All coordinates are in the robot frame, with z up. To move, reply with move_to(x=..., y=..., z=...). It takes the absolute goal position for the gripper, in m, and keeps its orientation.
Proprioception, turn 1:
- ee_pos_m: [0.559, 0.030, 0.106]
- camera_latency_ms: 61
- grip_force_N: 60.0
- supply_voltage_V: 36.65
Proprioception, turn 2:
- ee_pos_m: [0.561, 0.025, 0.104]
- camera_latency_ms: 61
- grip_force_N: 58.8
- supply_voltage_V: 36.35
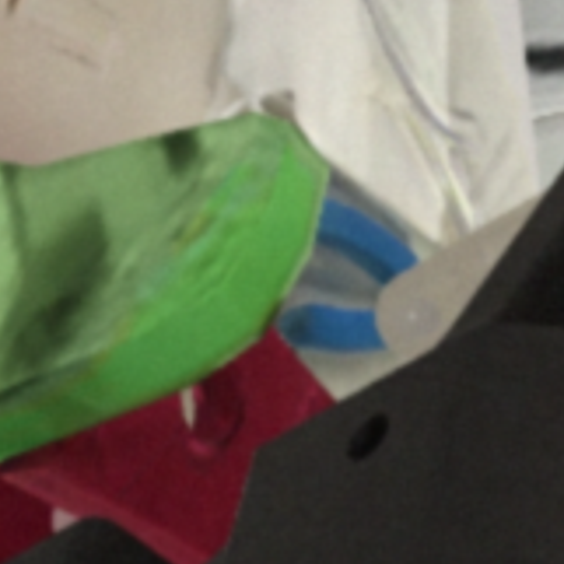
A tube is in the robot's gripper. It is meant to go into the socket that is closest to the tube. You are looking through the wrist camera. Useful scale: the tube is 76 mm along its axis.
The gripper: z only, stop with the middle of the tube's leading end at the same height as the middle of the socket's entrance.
move_to(x=0.561, y=0.025, z=0.067)

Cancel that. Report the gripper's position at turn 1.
[0.559, 0.030, 0.106]

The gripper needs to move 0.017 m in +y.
move_to(x=0.561, y=0.042, z=0.104)

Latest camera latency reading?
61 ms
